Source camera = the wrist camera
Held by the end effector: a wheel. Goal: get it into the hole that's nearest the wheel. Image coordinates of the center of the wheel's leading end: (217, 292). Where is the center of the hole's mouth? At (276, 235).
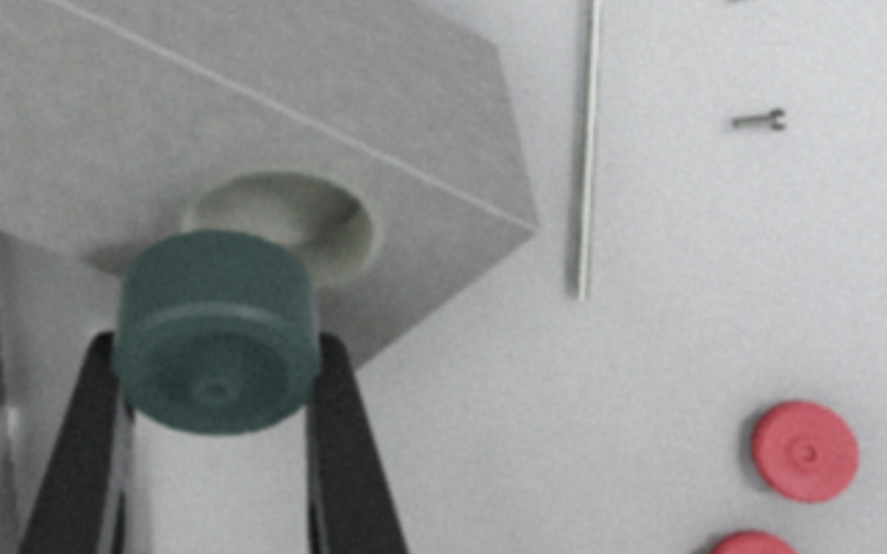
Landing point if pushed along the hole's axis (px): (219, 224)
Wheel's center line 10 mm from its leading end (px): (215, 369)
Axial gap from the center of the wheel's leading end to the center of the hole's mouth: 9.4 mm
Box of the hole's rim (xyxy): [182, 171, 372, 293]
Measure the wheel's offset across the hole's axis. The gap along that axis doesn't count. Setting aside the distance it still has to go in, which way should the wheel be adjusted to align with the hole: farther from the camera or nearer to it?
Farther
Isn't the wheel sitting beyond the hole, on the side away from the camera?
No
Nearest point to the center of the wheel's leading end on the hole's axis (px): (277, 303)
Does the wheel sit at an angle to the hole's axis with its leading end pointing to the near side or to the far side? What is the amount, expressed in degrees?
4 degrees to the far side
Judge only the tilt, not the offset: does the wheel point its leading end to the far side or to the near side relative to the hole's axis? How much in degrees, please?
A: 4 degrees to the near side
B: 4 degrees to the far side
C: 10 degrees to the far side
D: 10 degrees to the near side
B
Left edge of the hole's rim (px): (181, 234)
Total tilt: 4 degrees
